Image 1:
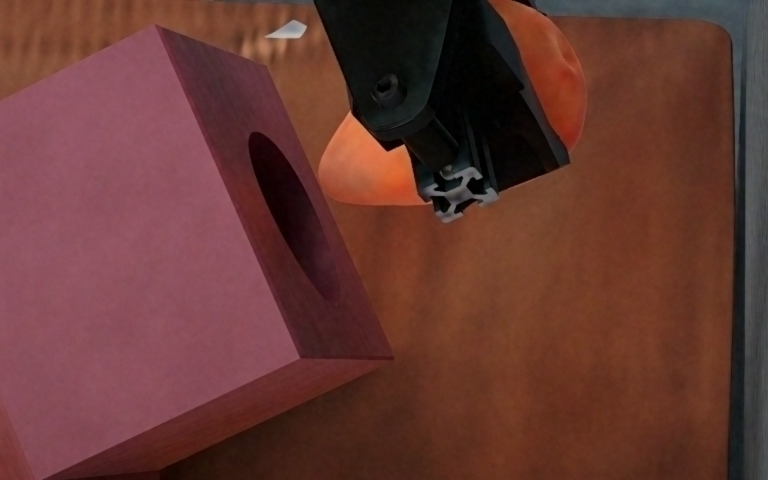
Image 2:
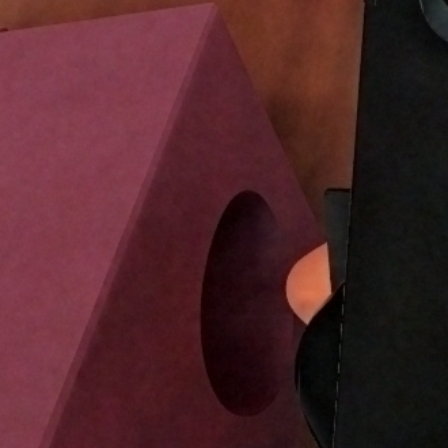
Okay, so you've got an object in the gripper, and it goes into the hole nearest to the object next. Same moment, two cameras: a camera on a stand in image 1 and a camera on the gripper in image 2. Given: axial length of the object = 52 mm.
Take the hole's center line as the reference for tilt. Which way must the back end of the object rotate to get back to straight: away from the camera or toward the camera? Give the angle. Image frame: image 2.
Away from the camera, 5°
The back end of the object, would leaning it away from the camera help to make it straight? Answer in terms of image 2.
Yes
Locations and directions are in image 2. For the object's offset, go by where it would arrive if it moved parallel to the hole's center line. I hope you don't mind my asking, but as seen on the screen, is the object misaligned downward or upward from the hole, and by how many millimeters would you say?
Upward, 3 mm
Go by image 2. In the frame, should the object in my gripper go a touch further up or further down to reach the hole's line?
down
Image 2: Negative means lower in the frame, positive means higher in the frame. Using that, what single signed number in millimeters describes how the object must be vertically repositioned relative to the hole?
-3 mm
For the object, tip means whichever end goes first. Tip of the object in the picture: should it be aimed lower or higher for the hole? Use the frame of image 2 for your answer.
lower
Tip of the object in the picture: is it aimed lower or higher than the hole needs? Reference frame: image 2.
higher
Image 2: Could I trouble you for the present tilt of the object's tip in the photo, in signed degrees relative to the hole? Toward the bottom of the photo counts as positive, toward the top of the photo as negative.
-5°
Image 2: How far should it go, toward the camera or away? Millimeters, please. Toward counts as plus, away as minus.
-2 mm
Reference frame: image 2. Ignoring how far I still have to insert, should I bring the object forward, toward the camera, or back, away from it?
I should bring it back.
